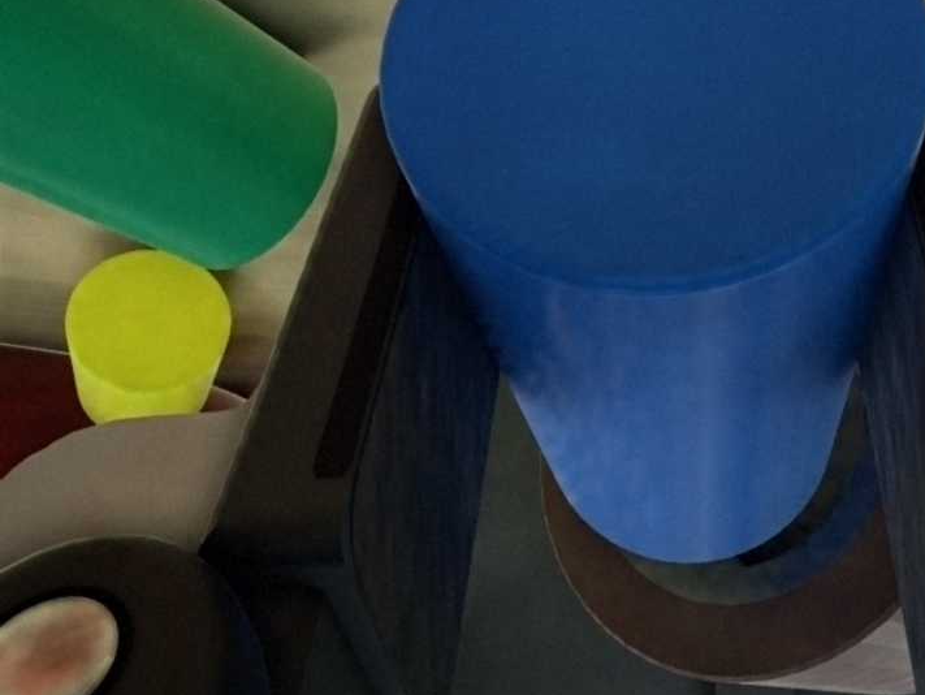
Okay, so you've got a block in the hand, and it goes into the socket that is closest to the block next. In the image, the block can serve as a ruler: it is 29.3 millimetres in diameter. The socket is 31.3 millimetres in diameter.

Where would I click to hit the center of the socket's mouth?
(731, 425)
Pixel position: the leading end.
(688, 420)
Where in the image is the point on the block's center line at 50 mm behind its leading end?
(664, 147)
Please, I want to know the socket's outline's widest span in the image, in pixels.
280 px
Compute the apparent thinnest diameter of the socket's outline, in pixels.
242 px
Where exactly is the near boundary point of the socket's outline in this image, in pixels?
(849, 482)
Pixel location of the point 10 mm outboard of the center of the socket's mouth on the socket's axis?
(687, 403)
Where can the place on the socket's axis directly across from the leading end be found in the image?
(682, 400)
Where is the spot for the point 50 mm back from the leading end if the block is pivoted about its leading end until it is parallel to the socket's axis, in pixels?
(314, 242)
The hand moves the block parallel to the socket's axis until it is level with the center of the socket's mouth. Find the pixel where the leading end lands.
(737, 443)
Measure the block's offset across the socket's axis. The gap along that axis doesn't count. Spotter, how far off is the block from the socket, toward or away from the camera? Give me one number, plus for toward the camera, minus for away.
+1.7 mm
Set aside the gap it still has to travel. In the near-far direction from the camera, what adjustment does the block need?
Move it farther from the camera.
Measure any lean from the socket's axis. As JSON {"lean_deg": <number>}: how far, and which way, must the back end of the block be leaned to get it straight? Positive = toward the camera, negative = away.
{"lean_deg": -23}
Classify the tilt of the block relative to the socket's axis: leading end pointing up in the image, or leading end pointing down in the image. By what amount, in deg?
down, 17°
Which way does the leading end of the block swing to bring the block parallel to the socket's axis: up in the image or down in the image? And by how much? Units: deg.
up, 17°
